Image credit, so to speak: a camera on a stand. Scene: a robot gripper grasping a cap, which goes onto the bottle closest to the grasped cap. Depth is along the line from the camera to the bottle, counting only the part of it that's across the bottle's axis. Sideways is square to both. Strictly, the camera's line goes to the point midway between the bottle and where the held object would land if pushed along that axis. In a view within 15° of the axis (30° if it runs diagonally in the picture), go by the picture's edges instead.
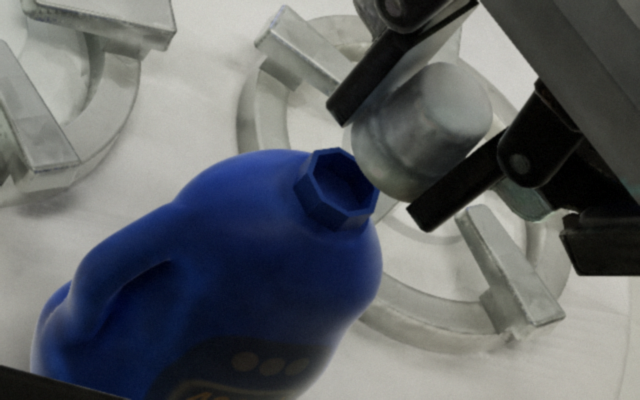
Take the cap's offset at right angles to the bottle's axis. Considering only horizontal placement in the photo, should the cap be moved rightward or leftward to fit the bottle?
It should be moved leftward.
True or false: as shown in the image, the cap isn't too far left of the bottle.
True
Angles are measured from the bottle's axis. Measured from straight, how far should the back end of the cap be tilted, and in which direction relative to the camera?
6°, away from the camera
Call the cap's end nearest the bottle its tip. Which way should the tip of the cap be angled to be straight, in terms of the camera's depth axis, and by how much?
Toward the camera, 6°
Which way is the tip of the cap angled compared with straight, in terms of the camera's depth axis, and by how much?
Away from the camera, 6°
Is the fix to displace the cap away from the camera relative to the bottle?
Yes
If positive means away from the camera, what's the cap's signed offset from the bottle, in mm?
-5.8 mm
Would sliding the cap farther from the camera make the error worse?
No
